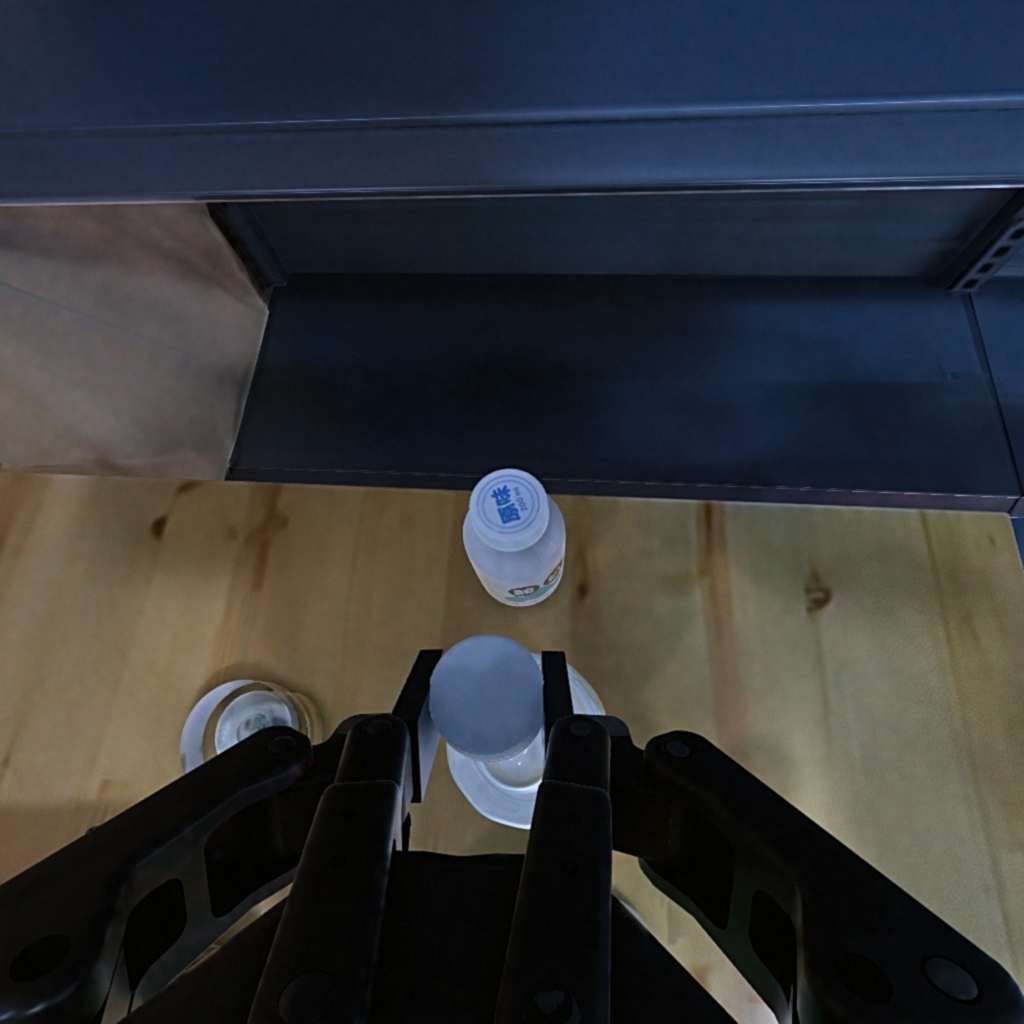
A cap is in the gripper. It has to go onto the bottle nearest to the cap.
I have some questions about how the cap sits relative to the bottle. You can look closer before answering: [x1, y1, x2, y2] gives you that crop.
[390, 570, 690, 870]
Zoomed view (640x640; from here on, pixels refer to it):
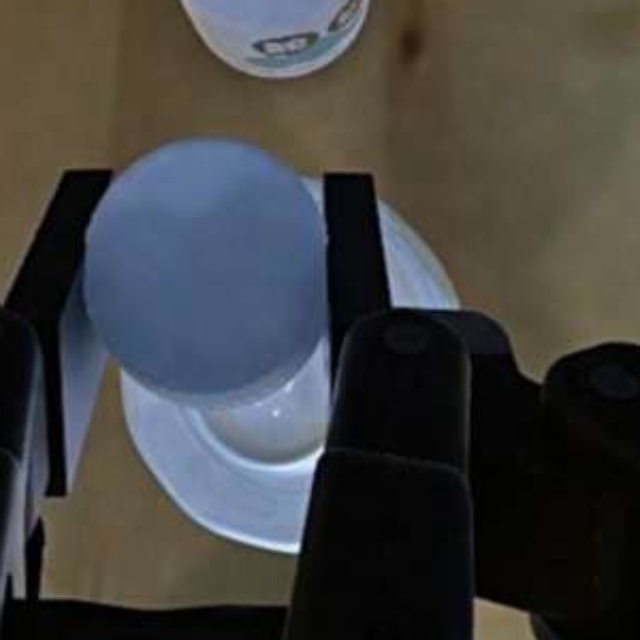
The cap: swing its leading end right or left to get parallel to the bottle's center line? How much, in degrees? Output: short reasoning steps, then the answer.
Leading end at [215, 281]
10 mm back along its center line: [207, 265]
If it were straight, that would be at [206, 279]
The difference has a component of 0.5 px right
At about 8.34 px/mm, that's 0.5 / 8.34 = 0.1 mm
Its tail end leans asin(0.1 / 10) = 1° that way, so its leading end points left
So: right, 1 deg
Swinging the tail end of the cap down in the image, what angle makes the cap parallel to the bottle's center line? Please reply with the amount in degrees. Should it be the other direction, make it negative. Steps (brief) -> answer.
Leading end at [215, 281]
10 mm back along its center line: [207, 265]
If it were straight, that would be at [206, 279]
The difference has a component of 14.4 px up in the image
At about 8.84 px/mm, that's 14.4 / 8.84 = 1.6 mm
Its tail end leans asin(1.6 / 10) = 9° that way, so its leading end points down in the image
So: 9
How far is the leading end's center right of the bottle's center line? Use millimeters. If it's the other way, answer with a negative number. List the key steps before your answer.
Leading end at [215, 281], bottle at [270, 371]
Gap along the axis ≈ 17.9 mm
Pushed straight on, it lands at [228, 284]
Its miss has a component of 42.0 px left
Scale that way ≈ 7.16 px/mm
Offset = 42.0 / 7.16 = 5.9 mm
So: -5.9
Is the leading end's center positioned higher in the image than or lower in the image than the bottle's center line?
higher
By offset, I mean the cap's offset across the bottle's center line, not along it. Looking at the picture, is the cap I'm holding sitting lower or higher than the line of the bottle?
higher
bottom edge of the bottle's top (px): [270, 471]
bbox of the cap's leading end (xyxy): [98, 164, 333, 410]
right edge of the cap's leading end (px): [333, 281]
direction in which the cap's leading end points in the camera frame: [0.06, 0.49, 0.87]
